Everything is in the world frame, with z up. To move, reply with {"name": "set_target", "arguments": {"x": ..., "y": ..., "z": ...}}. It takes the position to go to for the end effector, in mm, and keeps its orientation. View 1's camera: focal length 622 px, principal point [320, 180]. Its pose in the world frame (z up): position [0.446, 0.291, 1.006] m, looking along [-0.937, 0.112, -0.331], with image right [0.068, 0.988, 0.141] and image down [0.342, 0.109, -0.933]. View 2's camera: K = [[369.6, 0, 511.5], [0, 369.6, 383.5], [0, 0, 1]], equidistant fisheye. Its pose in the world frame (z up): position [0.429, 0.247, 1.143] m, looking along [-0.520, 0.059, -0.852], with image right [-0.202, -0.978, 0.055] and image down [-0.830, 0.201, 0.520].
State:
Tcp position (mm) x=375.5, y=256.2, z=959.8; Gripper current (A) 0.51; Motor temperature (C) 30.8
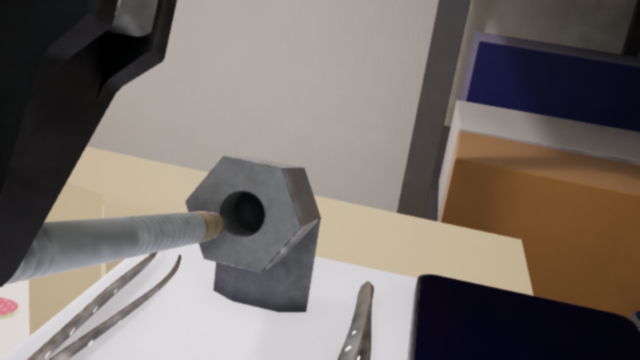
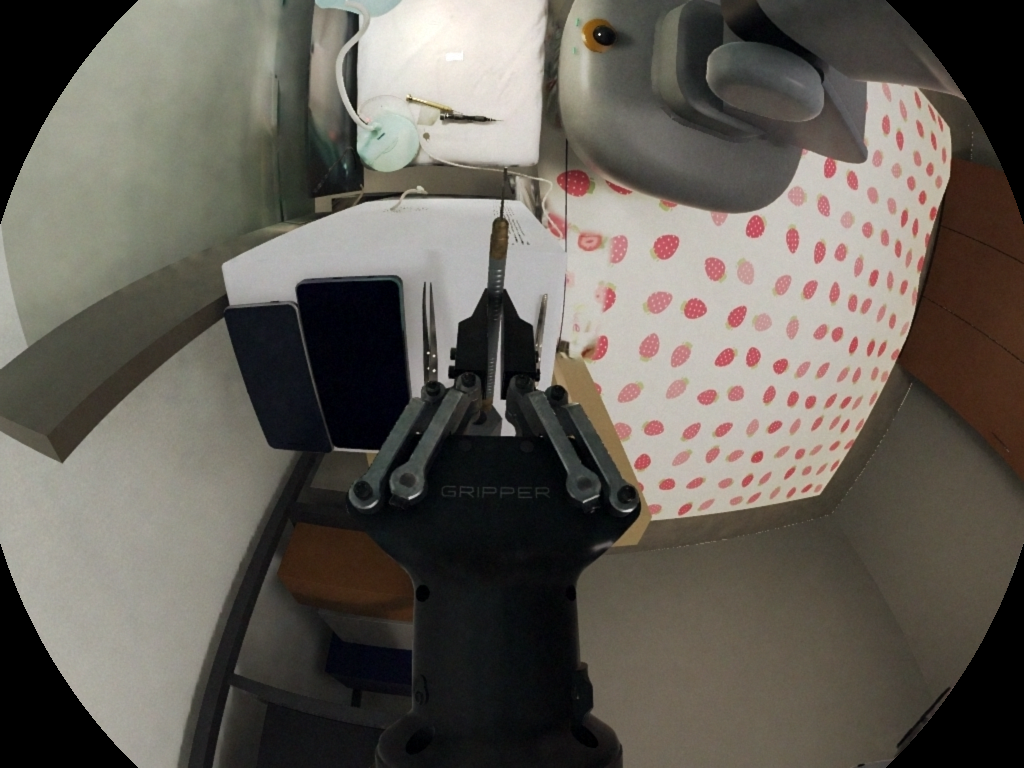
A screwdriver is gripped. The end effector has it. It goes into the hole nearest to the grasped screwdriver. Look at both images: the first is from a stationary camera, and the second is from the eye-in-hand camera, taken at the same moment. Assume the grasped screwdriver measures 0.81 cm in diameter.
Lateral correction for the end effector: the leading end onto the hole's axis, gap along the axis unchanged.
{"name": "set_target", "arguments": {"x": 376.1, "y": 262.5, "z": 963.7}}
